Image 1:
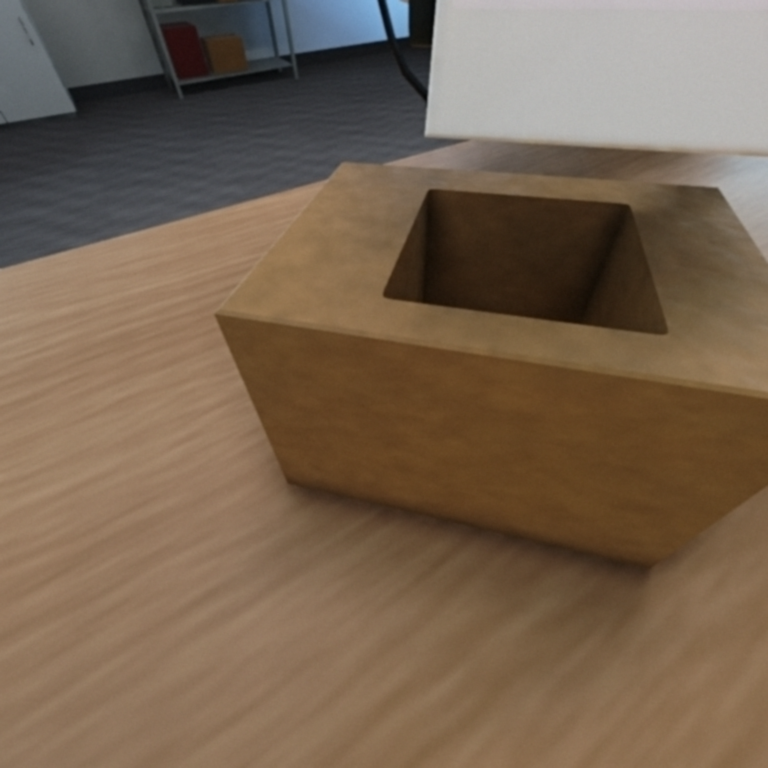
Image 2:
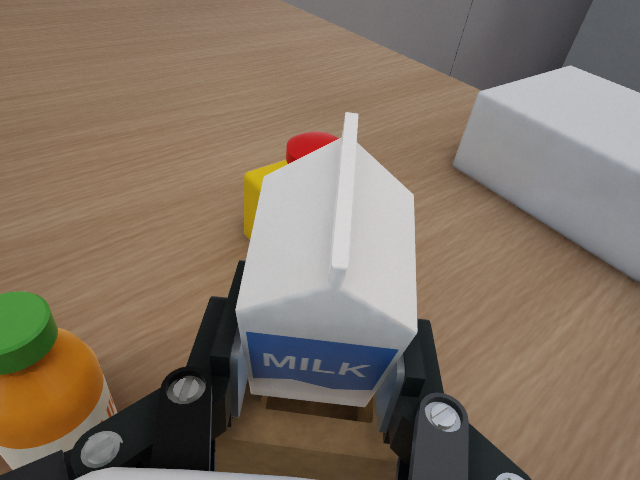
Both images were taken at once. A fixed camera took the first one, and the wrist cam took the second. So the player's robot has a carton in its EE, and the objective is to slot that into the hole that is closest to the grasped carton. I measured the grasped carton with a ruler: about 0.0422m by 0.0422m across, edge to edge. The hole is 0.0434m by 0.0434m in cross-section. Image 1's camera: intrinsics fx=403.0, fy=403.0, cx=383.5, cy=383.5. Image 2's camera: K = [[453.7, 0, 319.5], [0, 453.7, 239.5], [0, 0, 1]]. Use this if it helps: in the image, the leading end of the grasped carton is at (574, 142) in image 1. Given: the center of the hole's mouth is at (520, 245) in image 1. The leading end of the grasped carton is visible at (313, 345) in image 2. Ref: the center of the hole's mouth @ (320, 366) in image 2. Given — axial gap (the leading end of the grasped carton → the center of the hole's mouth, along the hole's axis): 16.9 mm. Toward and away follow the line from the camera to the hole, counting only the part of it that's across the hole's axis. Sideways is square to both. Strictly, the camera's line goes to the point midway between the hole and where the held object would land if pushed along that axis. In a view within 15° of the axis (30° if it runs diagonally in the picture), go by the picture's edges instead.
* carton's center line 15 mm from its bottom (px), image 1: (606, 16)
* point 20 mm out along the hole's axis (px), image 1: (550, 123)
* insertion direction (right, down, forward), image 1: [0.03, 0.67, 0.75]
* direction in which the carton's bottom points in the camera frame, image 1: [-0.04, 0.84, 0.55]
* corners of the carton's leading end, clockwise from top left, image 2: (268, 290), (369, 302), (365, 408), (250, 394)
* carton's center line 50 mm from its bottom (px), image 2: (325, 286)
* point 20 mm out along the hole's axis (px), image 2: (326, 337)
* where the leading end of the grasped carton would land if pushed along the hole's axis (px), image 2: (309, 370)
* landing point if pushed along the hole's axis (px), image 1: (545, 240)
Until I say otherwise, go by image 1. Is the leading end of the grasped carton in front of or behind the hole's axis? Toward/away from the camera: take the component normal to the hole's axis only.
behind
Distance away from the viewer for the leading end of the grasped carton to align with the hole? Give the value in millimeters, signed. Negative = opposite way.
-3.0
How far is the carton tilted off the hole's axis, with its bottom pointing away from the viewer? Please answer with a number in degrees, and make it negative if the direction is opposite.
-16
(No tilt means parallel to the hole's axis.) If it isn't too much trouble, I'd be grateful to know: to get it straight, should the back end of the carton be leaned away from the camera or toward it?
Toward
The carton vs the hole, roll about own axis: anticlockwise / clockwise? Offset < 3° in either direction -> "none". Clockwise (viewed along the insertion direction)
none
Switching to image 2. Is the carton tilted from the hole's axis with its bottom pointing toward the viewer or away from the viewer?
away
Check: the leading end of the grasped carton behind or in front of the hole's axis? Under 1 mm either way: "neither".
in front
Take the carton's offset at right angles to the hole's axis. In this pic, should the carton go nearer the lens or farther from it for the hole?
Farther
